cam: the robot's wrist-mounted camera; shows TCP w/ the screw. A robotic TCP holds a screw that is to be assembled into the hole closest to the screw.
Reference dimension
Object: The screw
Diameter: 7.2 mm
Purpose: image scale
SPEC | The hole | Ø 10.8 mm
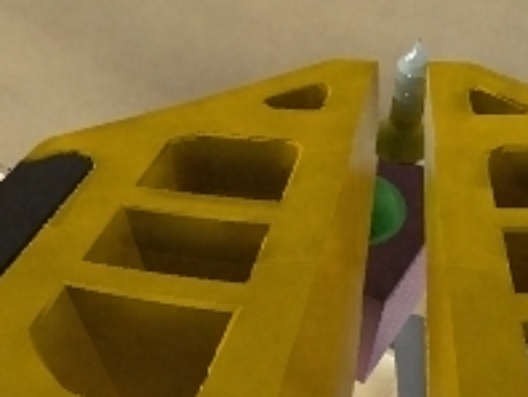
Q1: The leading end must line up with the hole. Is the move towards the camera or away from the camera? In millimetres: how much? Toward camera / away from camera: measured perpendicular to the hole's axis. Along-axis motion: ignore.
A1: away, 3.0 mm

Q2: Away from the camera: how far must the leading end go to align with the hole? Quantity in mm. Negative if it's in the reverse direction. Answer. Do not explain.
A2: 3.0

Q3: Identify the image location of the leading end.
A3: (400, 145)

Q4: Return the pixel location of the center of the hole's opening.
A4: (354, 206)

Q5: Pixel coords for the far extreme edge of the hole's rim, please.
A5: (361, 175)

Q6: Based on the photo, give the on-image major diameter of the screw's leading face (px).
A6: 65 px

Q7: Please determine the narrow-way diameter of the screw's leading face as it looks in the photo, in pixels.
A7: 46 px

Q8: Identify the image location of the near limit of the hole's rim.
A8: (347, 239)

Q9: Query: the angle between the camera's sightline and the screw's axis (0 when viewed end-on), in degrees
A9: 43 deg

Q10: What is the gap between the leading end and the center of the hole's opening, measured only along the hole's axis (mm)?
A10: 16.0 mm

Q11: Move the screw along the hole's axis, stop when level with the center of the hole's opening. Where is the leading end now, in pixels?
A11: (381, 230)

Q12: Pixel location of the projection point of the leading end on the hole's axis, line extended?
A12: (370, 121)
